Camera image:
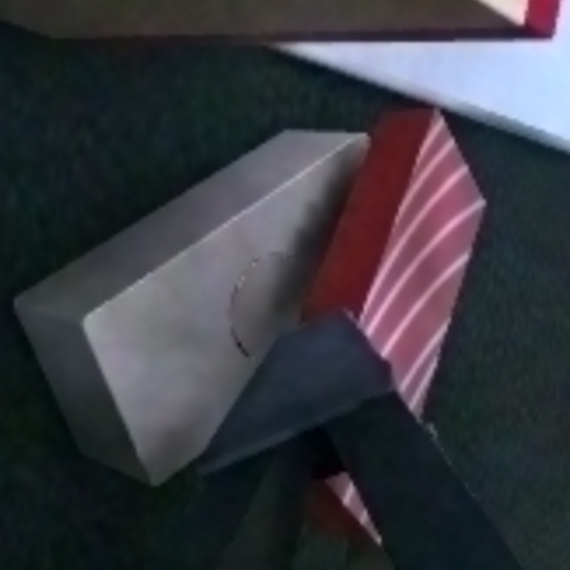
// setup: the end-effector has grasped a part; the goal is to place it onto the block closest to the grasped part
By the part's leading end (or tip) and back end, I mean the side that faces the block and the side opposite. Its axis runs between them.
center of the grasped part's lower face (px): x=354, y=309
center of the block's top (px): x=270, y=303
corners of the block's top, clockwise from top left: x=77, y=311, x=369, y=130, x=410, y=297, x=158, y=498
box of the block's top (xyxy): [77, 130, 410, 498]
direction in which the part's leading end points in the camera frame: [-0.84, 0.05, 0.54]
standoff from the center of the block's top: 17.7 mm
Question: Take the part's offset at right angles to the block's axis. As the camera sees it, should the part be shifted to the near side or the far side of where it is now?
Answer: the near side
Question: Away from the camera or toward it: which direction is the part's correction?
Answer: Toward the camera.
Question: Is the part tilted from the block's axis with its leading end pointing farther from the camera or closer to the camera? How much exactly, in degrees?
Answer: closer, 10.5°
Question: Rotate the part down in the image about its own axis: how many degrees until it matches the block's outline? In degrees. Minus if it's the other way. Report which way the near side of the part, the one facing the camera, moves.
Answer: -20.2
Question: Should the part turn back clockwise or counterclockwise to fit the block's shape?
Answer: clockwise
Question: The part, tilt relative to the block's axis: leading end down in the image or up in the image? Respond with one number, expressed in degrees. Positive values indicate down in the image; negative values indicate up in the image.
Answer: 13.3
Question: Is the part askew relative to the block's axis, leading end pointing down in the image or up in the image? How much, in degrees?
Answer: down, 13.3°
